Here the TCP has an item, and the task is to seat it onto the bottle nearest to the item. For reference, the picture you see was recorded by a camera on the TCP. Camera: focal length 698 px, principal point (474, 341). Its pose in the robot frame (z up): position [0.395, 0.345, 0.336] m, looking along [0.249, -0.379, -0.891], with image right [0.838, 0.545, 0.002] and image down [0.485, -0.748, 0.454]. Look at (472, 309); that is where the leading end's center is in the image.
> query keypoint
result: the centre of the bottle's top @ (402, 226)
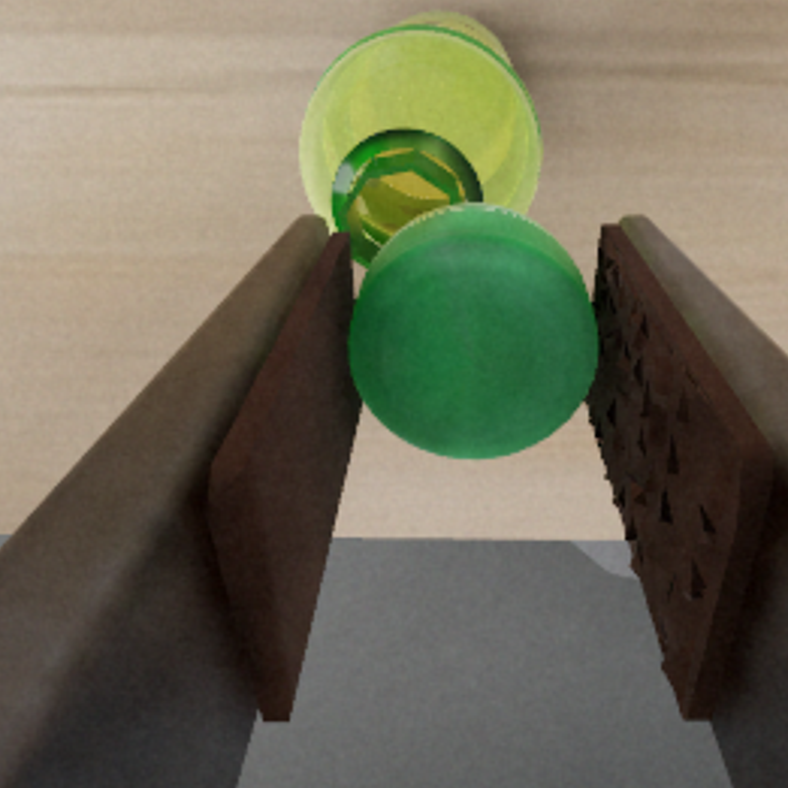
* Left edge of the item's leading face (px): (364, 292)
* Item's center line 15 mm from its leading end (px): (473, 361)
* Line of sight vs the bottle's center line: 18°
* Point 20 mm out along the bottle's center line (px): (391, 262)
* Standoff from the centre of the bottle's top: 45 mm
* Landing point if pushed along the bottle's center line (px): (472, 211)
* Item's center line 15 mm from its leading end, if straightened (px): (473, 363)

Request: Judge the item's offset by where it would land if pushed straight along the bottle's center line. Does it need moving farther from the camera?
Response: Yes.

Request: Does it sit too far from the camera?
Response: No.

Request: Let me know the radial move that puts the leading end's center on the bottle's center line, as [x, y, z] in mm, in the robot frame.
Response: [-9.9, -9.9, 0.0]

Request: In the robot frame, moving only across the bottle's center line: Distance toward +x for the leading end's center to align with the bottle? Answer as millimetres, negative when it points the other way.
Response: -10

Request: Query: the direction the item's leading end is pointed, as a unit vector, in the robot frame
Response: [0.00, -0.02, -1.00]

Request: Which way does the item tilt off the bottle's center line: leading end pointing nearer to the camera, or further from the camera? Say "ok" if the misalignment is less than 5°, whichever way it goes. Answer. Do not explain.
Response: ok

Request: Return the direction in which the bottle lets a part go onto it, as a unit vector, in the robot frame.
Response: [0.00, 0.00, -1.00]
